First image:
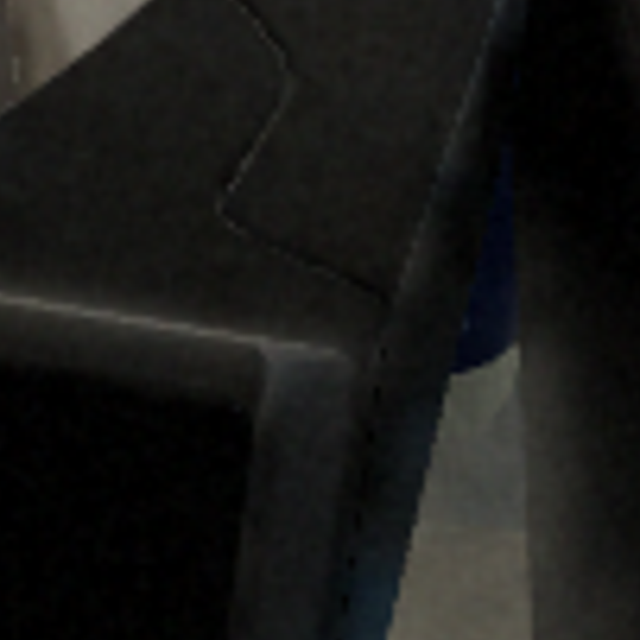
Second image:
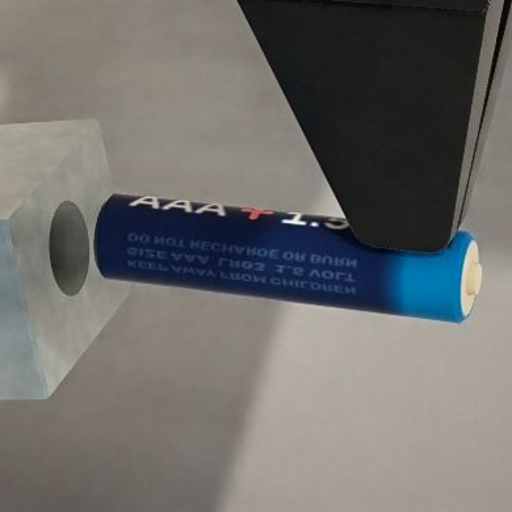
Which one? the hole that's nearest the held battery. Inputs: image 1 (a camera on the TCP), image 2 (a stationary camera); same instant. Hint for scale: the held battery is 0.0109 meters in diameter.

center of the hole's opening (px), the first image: (416, 344)
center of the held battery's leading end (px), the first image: (427, 306)
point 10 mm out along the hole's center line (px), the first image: (437, 232)
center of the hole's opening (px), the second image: (69, 248)
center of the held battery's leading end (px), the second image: (107, 235)
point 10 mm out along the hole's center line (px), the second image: (142, 245)
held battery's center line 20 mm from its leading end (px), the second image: (260, 253)
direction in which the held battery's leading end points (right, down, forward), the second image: [-0.91, -0.09, 0.41]
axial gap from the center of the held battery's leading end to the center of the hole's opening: 6 mm
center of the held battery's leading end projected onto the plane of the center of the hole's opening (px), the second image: (66, 237)
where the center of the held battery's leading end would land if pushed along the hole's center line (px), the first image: (415, 369)

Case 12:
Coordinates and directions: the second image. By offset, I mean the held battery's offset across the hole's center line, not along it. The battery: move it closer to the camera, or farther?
Farther

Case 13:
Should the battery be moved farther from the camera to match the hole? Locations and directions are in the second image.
Yes

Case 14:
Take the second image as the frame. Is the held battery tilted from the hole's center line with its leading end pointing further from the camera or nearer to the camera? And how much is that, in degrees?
nearer, 4 degrees

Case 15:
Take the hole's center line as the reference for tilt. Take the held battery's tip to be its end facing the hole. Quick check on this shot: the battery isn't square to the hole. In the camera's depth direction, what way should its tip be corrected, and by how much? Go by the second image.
Away from the camera, 4°

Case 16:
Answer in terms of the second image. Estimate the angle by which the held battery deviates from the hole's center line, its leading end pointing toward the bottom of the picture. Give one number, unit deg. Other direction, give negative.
-8

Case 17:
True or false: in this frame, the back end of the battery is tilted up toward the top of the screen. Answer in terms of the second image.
False
